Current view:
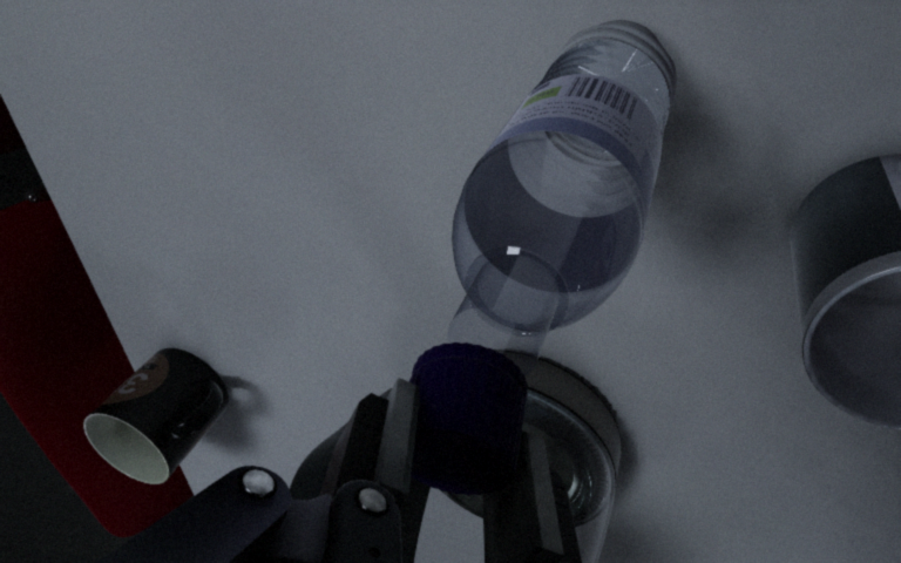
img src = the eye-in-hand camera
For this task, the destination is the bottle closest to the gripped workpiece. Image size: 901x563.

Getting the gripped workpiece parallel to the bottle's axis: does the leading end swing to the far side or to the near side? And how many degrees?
6° to the far side
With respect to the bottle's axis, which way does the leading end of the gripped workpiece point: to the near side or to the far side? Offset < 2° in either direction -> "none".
Near side
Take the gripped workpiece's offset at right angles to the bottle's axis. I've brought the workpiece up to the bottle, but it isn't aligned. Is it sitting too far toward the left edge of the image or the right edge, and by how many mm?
The left edge, 1.4 mm
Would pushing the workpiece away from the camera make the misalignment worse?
Yes
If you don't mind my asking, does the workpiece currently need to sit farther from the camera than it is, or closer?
closer
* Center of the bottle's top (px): (515, 295)
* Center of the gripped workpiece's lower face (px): (470, 378)
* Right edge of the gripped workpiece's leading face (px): (525, 395)
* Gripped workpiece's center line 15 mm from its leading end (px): (459, 428)
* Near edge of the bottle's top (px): (533, 254)
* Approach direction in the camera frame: [0.34, -0.56, 0.76]
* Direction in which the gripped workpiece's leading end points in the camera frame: [0.20, -0.70, 0.69]
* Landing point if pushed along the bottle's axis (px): (504, 306)
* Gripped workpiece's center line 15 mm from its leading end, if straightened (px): (451, 420)
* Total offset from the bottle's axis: 5.9 mm
